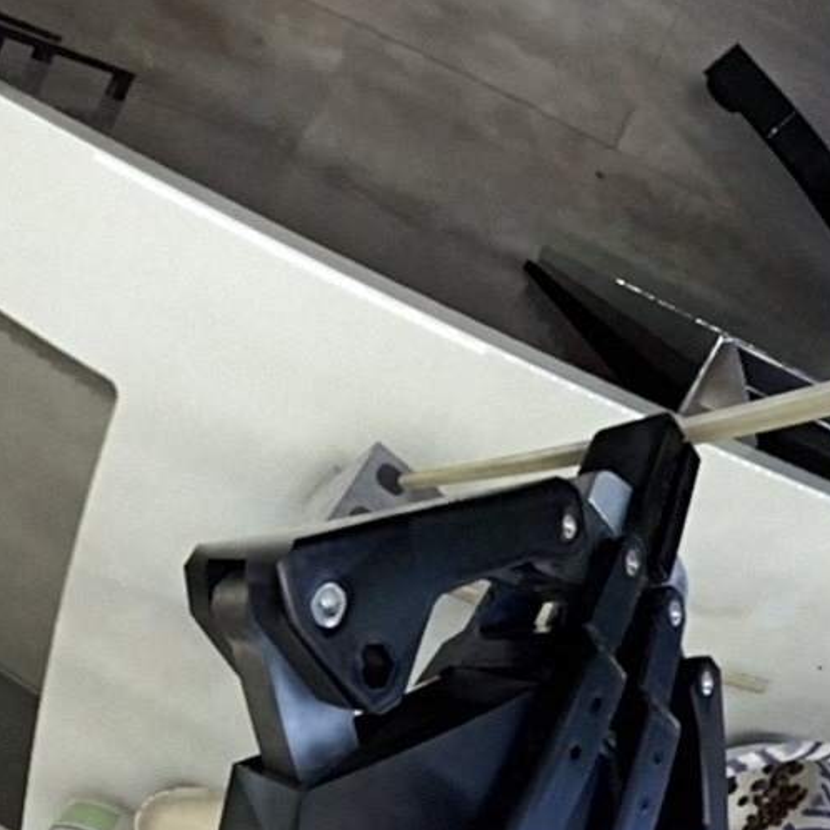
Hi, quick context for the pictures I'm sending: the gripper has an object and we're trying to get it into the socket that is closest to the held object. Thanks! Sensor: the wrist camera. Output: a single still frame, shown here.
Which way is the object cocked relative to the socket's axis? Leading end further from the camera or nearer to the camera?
Further
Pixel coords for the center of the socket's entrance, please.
[391, 479]
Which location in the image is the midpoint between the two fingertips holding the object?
[646, 442]
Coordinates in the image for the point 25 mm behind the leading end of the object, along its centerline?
[457, 474]
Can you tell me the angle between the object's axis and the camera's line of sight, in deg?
39
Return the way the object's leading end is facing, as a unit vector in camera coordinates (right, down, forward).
[-0.72, 0.31, 0.62]
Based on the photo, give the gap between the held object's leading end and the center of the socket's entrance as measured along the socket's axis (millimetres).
2.4
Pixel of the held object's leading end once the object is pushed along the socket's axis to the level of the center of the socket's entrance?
[400, 485]
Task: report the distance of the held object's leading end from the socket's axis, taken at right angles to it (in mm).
3.6
